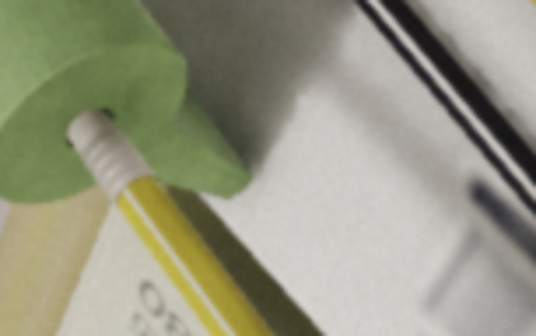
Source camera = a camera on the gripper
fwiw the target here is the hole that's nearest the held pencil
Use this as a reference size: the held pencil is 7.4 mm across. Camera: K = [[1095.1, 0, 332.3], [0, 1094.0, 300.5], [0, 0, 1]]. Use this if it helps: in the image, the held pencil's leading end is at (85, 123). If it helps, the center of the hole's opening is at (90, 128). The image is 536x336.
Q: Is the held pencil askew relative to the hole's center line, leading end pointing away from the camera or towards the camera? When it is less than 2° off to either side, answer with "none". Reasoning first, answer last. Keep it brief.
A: If it were straight, the held pencil would be seen about 60° from end-on
It's seen about 54° from end-on
Its back end leans 60 - 54 = 6° towards the camera, so its leading end points away from the camera
=> away

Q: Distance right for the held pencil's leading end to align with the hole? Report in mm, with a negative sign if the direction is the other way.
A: 0.2

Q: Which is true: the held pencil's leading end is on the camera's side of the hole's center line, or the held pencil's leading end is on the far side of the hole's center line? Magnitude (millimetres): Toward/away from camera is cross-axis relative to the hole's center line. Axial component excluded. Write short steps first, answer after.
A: Leading end at (85, 123), hole at (90, 128)
Gap along the axis ≈ 0.3 mm
Pushed straight in, it lands at (84, 121)
Its miss has a component of 8.7 px towards the camera
Scale that way ≈ 3.38 px/mm
Offset = 8.7 / 3.38 = 2.6 mm
=> camera's side, 2.6 mm

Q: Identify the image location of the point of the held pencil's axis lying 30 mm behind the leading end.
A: (192, 267)

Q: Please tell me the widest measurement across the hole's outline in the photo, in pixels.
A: 57 px

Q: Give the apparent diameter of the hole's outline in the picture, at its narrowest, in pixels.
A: 29 px

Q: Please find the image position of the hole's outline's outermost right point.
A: (114, 112)

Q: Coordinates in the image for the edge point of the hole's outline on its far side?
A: (98, 139)

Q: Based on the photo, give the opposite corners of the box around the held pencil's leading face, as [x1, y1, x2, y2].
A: [66, 106, 104, 139]

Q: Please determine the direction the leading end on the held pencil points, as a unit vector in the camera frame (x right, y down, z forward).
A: [-0.58, -0.73, 0.36]

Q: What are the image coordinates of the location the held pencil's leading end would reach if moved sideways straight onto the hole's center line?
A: (91, 129)

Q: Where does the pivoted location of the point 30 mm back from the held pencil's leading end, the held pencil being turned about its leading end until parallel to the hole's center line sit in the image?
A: (196, 276)

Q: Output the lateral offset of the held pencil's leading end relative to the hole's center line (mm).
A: 2.6 mm
